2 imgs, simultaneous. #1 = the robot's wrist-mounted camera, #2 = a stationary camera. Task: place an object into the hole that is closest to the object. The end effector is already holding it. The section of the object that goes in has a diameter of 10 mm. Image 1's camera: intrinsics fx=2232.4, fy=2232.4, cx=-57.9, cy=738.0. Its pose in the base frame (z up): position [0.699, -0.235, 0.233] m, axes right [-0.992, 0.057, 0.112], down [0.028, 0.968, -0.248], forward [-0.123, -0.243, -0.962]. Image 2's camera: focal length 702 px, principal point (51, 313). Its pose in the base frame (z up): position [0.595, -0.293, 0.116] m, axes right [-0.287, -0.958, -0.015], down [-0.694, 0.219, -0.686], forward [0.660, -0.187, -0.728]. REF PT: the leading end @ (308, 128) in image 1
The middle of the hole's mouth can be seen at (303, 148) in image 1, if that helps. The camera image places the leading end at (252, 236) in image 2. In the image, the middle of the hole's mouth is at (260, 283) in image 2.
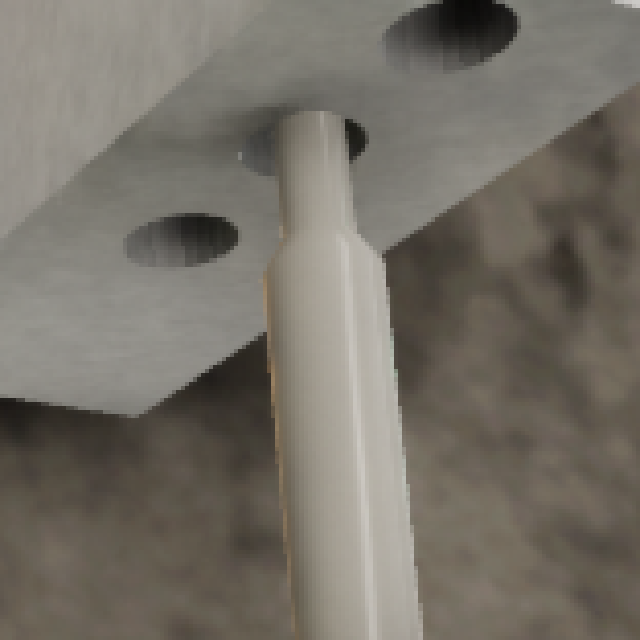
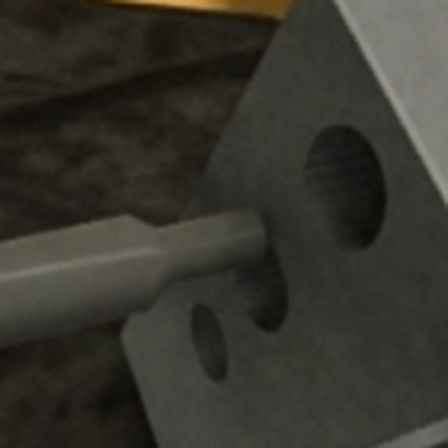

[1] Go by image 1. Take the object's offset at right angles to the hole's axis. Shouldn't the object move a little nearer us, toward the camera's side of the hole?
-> No
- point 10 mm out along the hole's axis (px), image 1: (314, 252)
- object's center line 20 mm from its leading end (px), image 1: (329, 349)
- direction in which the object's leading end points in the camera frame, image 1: [-0.05, -0.97, 0.23]
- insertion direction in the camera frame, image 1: [-0.06, -0.97, 0.24]
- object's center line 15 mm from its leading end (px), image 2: (117, 267)
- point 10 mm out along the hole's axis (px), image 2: (176, 303)
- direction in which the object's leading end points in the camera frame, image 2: [0.96, -0.23, 0.17]
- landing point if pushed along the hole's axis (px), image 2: (265, 233)
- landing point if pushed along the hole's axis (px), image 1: (306, 111)
